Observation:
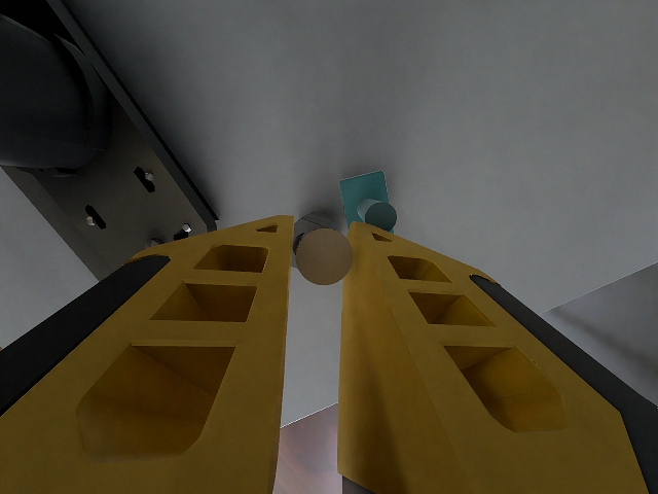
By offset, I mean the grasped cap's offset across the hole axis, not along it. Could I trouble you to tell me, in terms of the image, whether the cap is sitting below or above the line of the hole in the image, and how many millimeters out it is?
Above, 2.0 mm
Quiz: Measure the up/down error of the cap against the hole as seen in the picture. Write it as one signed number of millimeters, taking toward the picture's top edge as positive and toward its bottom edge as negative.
+2.0 mm
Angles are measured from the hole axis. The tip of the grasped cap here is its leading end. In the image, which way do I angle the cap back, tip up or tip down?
Tip up
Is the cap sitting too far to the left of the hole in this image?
No
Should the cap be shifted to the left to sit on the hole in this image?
Yes
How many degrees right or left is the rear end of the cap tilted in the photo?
11° right.
